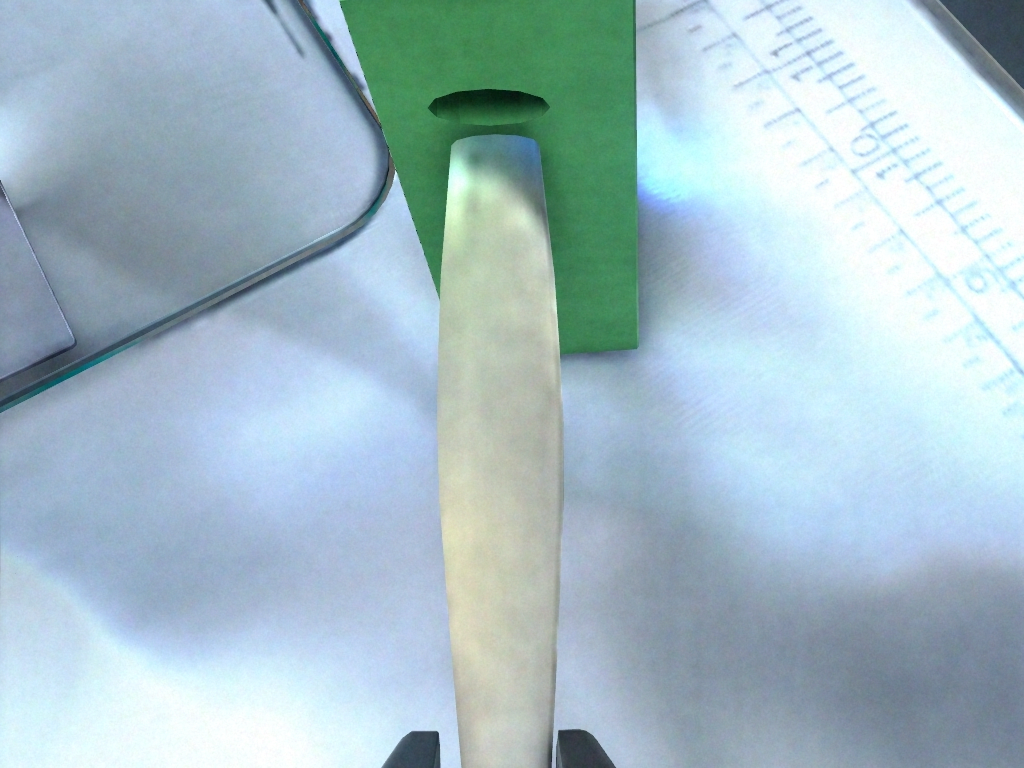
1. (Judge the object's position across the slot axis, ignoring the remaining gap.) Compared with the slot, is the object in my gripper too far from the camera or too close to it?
It's too far from the camera.

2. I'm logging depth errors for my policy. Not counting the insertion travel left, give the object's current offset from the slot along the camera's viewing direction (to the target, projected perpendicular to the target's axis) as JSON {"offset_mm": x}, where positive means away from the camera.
{"offset_mm": 3}

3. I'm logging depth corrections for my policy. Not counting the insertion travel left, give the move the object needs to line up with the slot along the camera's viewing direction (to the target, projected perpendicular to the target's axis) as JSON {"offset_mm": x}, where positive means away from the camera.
{"offset_mm": -3}
